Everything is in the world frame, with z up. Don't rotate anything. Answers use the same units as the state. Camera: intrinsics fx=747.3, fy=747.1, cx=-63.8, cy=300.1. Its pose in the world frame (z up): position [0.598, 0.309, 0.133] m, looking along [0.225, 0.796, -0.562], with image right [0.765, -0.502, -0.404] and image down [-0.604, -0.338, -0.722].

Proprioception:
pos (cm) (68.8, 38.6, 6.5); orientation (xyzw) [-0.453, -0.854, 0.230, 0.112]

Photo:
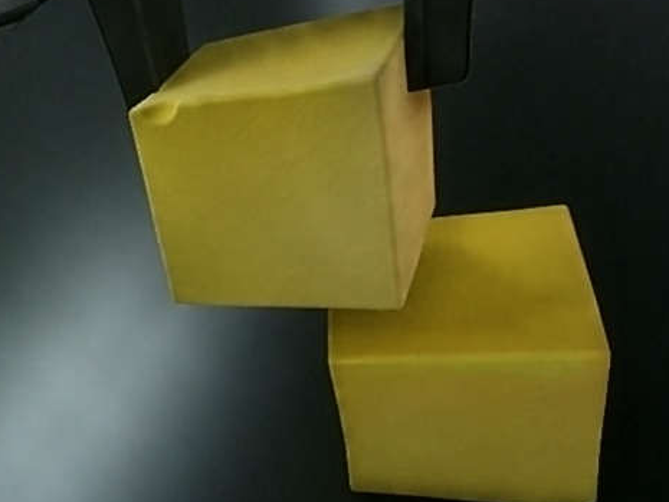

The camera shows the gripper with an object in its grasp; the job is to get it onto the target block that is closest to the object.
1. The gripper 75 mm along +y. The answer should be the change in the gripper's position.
(0.0, 7.5, 0.0)
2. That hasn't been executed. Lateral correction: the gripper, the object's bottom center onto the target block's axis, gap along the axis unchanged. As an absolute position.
(69.9, 36.9, 6.5)
